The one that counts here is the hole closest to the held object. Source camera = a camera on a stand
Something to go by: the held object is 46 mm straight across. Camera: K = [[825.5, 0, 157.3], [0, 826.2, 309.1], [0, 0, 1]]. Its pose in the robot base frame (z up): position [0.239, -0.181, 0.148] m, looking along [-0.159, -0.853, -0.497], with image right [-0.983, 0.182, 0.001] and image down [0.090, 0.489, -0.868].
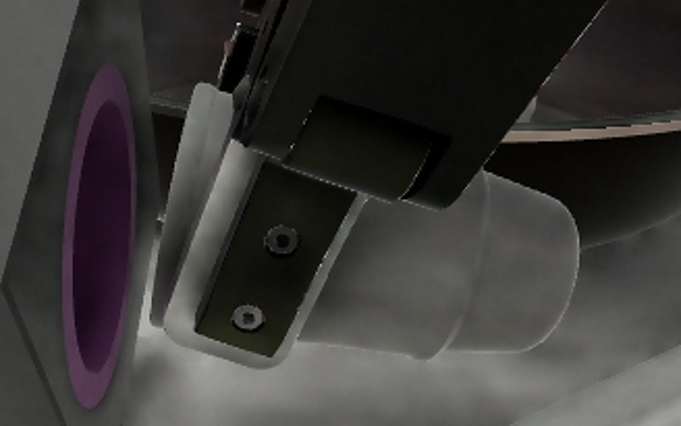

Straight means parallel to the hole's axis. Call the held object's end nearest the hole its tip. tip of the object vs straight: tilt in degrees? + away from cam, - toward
-4°
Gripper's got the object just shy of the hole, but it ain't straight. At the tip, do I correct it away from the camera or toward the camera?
Away
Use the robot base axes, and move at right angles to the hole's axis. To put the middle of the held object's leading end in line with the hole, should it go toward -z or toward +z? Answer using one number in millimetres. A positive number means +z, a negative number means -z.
-0.6
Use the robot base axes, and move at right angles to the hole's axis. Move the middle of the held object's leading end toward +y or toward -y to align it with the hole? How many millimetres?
14.3 mm +y
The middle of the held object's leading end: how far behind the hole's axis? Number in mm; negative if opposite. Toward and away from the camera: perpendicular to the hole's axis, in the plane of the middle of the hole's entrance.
13.6
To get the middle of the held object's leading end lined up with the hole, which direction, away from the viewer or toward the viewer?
Toward
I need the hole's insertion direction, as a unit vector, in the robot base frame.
[0.94, -0.33, 0.00]
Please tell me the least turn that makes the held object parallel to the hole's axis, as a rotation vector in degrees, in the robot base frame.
[3, 8, 0]
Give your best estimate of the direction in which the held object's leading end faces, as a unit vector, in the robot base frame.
[0.94, -0.32, 0.14]
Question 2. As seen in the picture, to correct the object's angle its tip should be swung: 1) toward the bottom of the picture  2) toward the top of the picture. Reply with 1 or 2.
1
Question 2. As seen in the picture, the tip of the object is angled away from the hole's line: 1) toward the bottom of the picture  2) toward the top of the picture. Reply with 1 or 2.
2
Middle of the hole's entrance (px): [106, 239]
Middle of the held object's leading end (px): [174, 206]
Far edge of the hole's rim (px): [129, 238]
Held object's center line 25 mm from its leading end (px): [306, 232]
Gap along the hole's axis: 10.0 mm
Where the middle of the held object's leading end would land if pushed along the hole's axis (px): [122, 203]
